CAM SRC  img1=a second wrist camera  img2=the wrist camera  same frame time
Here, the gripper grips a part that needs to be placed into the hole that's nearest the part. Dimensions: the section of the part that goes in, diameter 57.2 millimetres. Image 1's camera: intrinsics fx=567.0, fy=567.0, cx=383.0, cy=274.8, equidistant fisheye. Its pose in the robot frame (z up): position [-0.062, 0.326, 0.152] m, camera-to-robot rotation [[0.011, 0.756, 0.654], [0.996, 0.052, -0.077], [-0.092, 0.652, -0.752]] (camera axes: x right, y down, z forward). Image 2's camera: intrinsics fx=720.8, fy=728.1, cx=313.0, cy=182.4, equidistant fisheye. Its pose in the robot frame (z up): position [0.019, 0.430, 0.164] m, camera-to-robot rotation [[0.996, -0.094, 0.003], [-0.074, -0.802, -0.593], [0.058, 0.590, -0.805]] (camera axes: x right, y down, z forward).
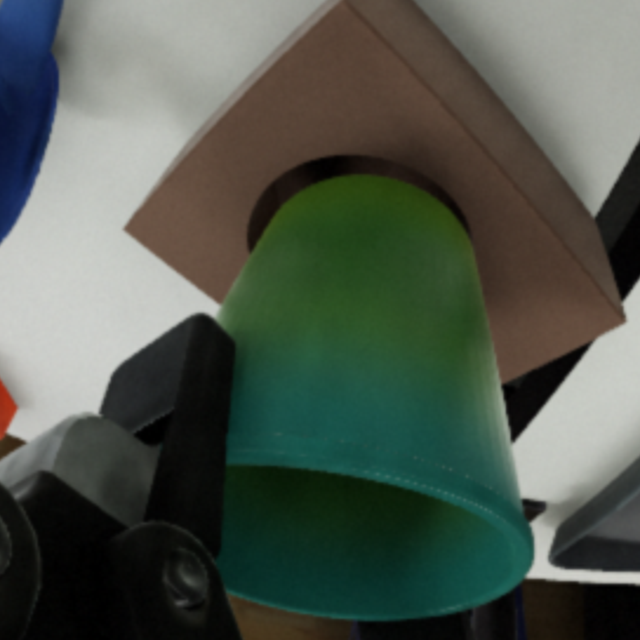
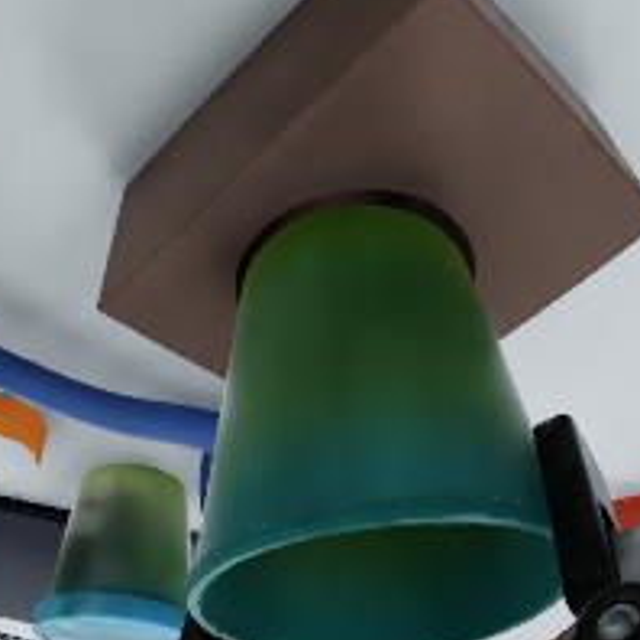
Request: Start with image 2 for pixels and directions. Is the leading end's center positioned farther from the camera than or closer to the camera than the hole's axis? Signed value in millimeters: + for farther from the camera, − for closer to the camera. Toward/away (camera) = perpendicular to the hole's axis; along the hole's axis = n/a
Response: -2.8
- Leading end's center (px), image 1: (368, 262)
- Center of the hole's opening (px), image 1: (358, 256)
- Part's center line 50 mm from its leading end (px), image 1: (340, 431)
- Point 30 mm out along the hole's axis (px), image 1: (341, 344)
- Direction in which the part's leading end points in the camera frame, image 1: [0.08, -0.64, 0.77]
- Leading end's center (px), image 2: (355, 289)
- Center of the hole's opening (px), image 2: (357, 287)
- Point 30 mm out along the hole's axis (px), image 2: (371, 388)
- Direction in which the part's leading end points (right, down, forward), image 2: [-0.04, -0.58, 0.81]
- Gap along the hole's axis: 3.2 mm
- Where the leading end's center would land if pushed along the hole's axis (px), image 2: (354, 279)
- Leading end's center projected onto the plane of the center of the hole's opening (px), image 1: (369, 254)
